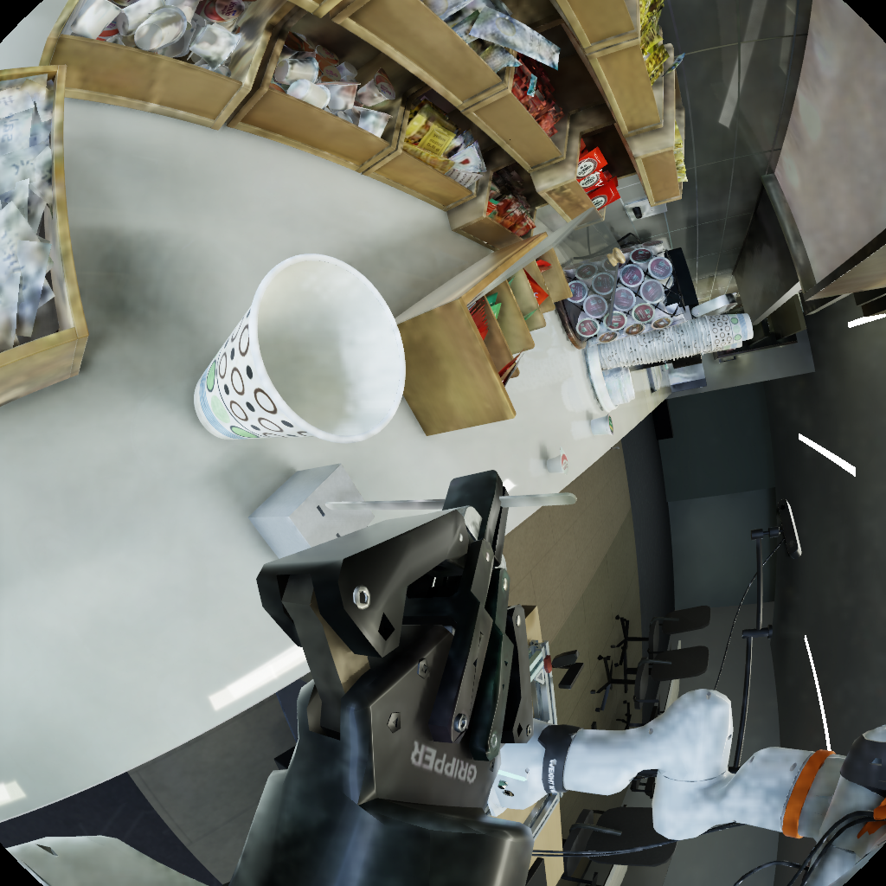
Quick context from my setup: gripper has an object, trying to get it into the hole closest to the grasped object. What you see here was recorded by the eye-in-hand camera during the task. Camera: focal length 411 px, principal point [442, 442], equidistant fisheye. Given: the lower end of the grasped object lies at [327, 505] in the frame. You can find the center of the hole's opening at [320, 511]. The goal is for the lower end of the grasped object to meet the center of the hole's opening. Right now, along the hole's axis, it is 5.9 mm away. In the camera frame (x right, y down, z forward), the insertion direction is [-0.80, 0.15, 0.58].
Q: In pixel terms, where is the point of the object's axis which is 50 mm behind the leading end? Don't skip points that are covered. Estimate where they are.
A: [391, 505]

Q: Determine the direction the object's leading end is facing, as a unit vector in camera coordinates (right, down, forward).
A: [-0.81, 0.11, 0.57]

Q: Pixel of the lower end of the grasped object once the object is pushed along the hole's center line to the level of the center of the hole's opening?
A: [320, 506]

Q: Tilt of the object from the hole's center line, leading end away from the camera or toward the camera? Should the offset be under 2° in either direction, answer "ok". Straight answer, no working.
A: ok

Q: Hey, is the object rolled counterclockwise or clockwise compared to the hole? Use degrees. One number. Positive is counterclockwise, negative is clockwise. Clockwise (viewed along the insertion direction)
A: 16

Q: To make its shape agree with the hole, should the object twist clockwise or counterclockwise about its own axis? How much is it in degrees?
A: Clockwise, 16°

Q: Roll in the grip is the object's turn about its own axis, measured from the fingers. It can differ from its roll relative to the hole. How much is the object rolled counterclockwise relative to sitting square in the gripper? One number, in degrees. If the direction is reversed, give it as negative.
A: 7
